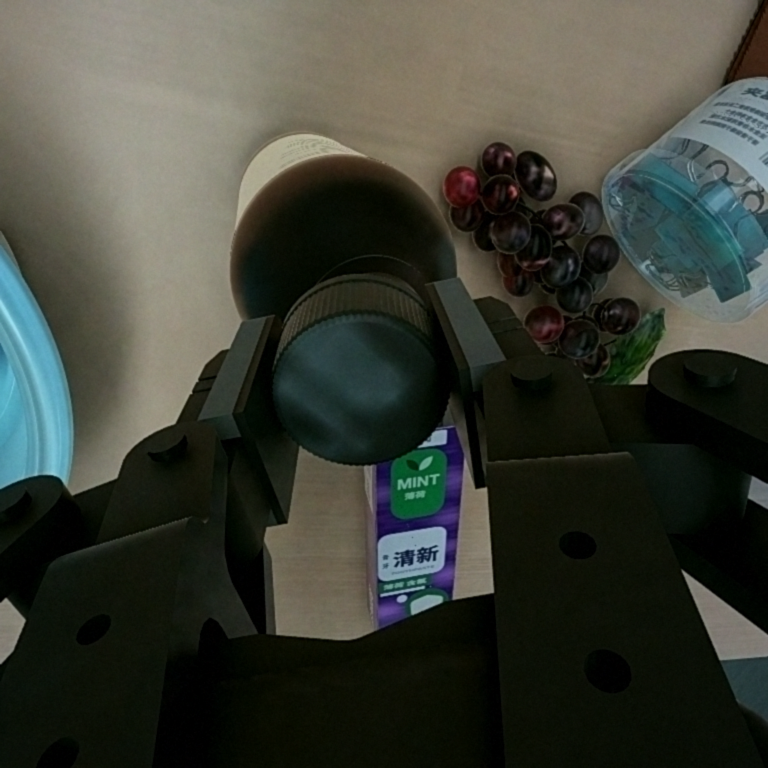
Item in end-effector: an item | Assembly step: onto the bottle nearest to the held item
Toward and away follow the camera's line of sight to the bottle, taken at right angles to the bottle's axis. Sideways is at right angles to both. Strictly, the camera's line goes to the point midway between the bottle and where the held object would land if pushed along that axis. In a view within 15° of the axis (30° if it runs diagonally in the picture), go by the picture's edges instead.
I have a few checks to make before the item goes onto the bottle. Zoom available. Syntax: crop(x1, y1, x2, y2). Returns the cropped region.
crop(80, 120, 450, 490)
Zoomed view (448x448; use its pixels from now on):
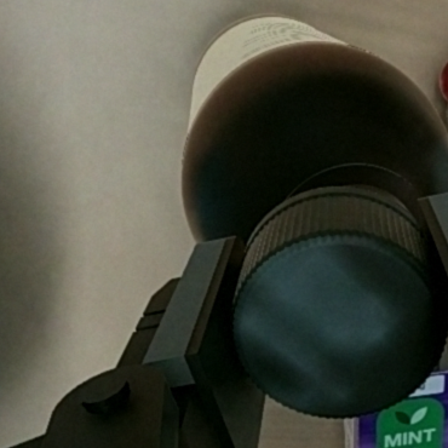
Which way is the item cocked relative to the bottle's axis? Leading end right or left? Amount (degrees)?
Right, 9.6°
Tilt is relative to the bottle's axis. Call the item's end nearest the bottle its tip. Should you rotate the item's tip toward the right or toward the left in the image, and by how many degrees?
Toward the left, 9.6°
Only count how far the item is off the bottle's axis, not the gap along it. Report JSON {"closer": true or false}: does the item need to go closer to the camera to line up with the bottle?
{"closer": false}
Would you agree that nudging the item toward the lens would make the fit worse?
Yes
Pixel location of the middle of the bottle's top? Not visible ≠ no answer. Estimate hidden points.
(353, 248)
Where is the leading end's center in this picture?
(339, 279)
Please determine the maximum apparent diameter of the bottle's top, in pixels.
167 px
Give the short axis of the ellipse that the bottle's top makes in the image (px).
152 px
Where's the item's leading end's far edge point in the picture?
(376, 354)
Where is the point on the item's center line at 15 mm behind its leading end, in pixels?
(340, 326)
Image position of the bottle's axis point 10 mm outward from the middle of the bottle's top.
(365, 269)
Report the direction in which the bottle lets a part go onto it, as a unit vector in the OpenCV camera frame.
[-0.22, -0.46, 0.86]
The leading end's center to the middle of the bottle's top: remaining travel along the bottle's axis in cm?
2.07 cm
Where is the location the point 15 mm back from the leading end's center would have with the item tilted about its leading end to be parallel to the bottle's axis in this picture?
(359, 324)
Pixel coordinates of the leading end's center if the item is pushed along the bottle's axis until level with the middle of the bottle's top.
(319, 234)
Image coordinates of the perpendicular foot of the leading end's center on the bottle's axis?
(379, 294)
